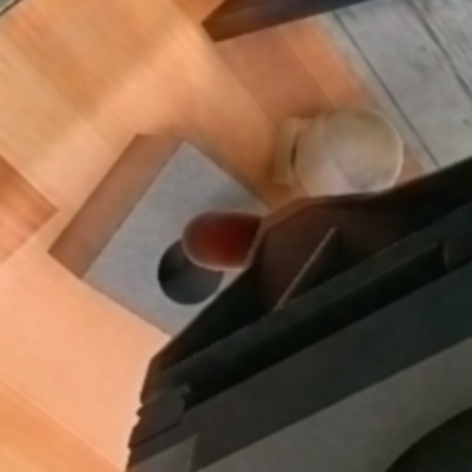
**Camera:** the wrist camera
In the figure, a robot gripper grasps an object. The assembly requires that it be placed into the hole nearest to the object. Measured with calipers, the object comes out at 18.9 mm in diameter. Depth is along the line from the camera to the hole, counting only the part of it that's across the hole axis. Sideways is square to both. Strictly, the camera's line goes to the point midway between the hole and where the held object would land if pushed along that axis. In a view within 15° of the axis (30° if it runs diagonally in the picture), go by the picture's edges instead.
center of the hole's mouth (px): (192, 270)
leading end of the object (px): (205, 239)
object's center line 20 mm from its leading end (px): (234, 240)
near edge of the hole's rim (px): (161, 257)
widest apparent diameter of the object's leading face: 53 px
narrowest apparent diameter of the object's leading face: 48 px
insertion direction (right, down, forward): [-0.54, -0.12, 0.83]
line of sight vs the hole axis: 24°
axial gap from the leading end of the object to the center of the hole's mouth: 15 mm
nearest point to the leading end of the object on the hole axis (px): (209, 279)
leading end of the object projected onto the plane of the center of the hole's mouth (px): (188, 232)
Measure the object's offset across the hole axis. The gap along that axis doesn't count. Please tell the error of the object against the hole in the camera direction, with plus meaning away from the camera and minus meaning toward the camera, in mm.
-7 mm
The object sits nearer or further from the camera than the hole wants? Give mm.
Nearer, 7 mm.
